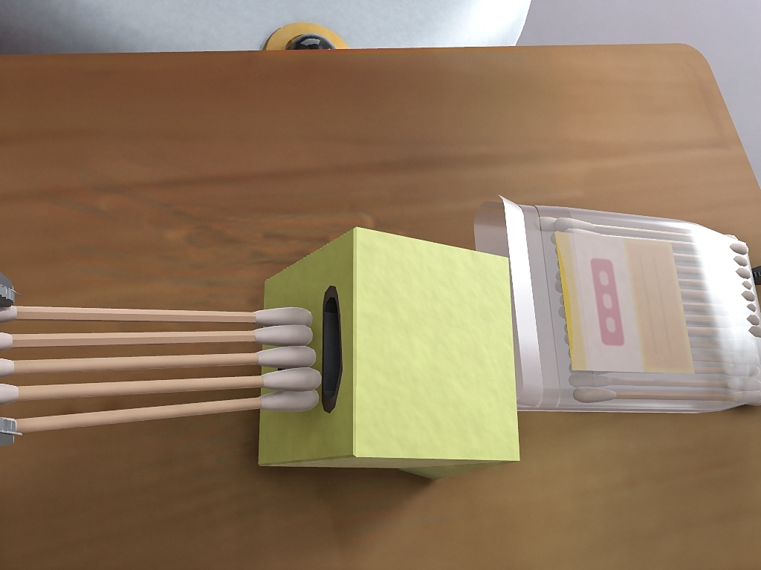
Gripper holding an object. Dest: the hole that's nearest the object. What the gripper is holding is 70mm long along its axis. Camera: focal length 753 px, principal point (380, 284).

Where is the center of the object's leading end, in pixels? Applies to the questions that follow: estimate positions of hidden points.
(316, 356)
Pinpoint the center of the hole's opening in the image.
(332, 347)
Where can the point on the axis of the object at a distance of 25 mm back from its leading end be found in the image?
(202, 360)
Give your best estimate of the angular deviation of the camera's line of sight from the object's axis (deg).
53
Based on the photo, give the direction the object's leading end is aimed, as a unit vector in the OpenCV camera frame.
[0.74, 0.04, 0.67]
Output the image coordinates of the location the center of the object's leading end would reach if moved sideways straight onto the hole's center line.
(319, 345)
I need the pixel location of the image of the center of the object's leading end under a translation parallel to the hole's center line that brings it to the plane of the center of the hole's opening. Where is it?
(329, 358)
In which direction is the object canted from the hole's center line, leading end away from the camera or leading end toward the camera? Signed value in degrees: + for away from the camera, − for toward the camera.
11
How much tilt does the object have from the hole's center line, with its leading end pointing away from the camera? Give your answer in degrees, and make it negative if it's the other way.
11
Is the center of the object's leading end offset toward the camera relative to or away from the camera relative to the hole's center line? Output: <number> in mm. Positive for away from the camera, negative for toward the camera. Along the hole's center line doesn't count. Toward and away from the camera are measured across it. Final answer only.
1
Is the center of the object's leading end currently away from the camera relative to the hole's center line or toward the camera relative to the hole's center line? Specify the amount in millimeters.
1 mm away
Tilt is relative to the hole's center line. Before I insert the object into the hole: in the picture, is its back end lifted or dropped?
Dropped
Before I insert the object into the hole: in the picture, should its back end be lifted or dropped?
Lifted
